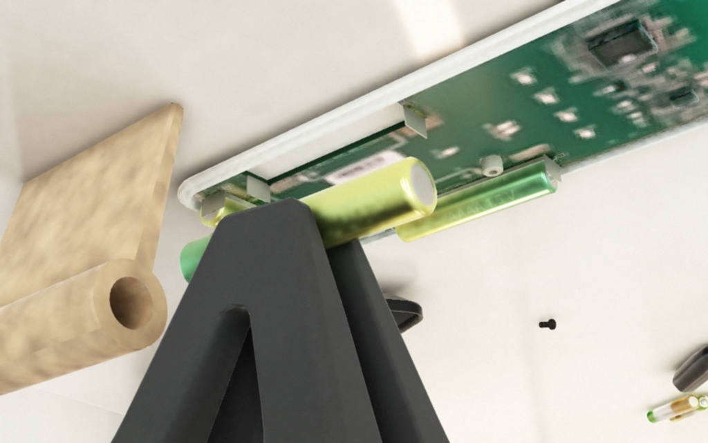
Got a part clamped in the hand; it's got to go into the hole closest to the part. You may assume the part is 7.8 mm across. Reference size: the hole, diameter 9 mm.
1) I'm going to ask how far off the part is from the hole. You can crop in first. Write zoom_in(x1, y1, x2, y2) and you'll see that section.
zoom_in(10, 190, 220, 400)
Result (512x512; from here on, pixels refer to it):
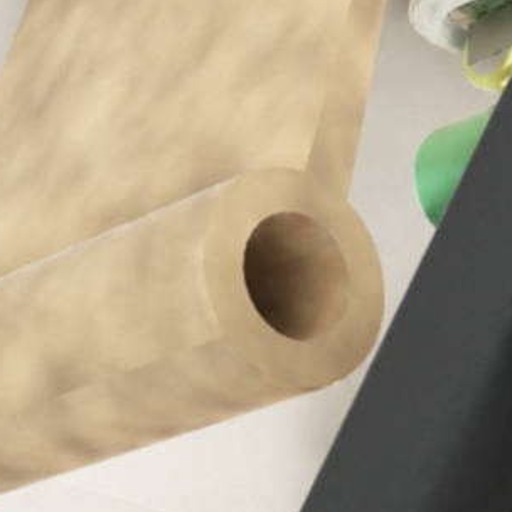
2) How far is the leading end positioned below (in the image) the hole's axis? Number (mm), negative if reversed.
-1.7
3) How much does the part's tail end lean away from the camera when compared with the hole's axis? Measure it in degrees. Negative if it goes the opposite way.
0
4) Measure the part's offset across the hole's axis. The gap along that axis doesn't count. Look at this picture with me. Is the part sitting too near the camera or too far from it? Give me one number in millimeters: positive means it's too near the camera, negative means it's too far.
+2.2 mm
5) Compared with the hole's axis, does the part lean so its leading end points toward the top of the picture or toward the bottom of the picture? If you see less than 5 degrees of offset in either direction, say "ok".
ok
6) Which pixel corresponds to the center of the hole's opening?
x=297, y=275
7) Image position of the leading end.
x=446, y=190
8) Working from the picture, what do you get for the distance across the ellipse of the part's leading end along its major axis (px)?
124 px
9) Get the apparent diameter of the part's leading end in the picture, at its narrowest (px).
86 px
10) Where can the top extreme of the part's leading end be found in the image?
x=424, y=131
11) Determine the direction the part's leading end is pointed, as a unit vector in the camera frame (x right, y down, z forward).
[-0.80, 0.28, 0.53]
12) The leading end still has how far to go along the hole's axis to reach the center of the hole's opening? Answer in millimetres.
17.6 mm
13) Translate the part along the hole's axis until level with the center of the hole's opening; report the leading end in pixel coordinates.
x=264, y=261
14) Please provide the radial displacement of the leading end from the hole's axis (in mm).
2.8 mm
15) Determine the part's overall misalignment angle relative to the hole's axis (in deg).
1 degree
